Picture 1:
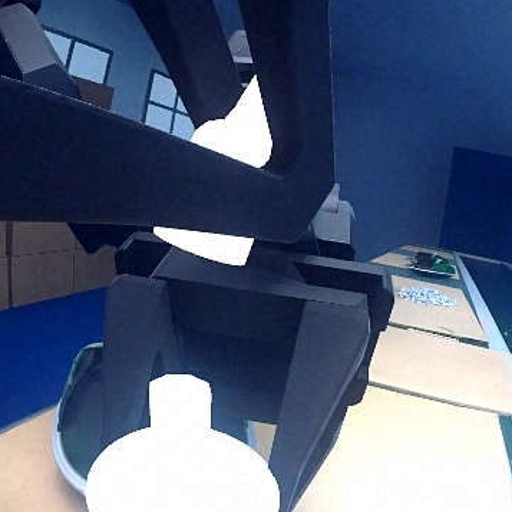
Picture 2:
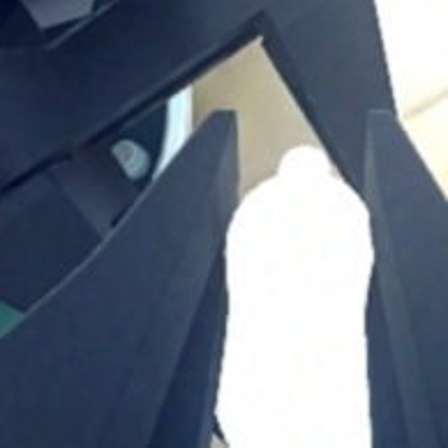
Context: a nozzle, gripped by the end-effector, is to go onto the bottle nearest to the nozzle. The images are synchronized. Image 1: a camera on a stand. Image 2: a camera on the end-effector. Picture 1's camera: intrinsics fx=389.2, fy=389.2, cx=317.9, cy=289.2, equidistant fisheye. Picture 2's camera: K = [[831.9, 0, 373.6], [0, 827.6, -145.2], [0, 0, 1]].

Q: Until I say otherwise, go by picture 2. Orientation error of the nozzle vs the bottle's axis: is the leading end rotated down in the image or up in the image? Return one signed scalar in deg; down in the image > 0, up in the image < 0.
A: 11.3

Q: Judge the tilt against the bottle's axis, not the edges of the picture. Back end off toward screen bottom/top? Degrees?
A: Toward screen top, 11.3°

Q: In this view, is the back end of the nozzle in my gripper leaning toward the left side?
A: No

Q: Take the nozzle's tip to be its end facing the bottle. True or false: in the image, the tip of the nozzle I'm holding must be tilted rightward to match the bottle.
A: True

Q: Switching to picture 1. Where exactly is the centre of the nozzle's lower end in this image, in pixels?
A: (199, 246)

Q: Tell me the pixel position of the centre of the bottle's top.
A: (180, 388)

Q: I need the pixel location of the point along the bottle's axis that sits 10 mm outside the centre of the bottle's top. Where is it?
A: (181, 342)

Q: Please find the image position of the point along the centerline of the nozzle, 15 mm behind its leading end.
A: (231, 165)

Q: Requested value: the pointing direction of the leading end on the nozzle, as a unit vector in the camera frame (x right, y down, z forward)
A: [-0.38, 0.91, 0.14]

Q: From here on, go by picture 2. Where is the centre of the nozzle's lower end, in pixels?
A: (298, 300)

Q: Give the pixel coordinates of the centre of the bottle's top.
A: (310, 331)

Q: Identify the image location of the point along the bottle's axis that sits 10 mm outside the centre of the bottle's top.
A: (299, 322)

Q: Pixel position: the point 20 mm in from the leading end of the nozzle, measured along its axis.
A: (296, 231)

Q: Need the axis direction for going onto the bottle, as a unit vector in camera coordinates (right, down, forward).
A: [0.11, 0.59, 0.80]

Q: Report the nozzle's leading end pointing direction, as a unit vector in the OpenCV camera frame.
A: [-0.05, 0.74, 0.68]

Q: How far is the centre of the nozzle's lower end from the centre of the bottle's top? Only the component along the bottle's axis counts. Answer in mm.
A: 29 mm

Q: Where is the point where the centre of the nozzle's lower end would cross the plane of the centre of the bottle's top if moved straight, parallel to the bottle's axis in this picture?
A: (332, 328)

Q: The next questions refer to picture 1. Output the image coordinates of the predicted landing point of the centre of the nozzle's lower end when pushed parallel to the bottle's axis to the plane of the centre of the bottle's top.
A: (190, 394)
